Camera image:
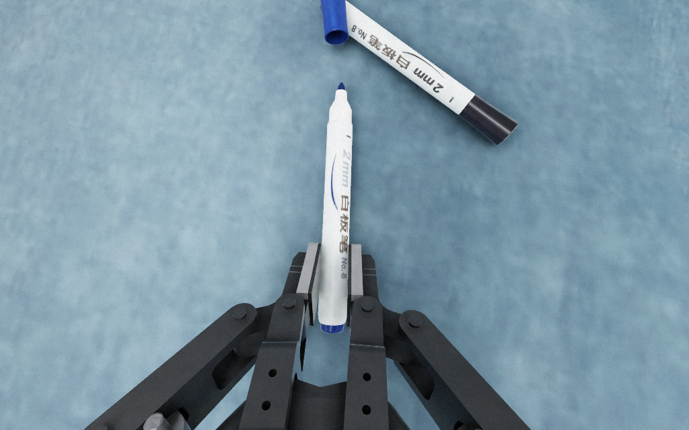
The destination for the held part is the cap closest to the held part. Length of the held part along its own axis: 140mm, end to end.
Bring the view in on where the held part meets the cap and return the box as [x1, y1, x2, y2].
[270, 0, 410, 140]
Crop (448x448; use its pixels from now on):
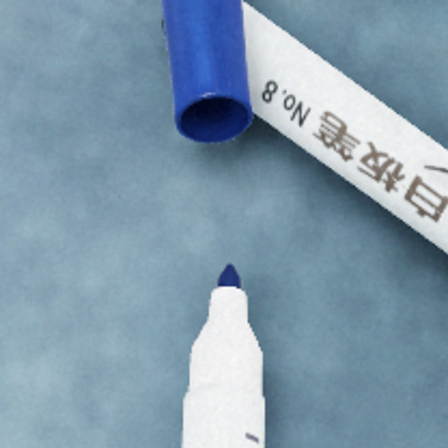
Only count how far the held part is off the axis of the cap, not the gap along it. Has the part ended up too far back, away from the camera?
No
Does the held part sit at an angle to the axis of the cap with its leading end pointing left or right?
right
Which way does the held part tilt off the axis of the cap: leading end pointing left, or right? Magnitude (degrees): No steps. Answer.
right, 8°
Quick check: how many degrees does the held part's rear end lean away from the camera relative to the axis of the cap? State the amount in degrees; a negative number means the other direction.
-8
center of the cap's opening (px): (214, 120)
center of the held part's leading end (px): (229, 266)
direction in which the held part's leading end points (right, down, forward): [0.03, -0.99, 0.13]
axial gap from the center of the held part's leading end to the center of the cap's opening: 29 mm
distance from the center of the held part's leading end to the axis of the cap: 3 mm
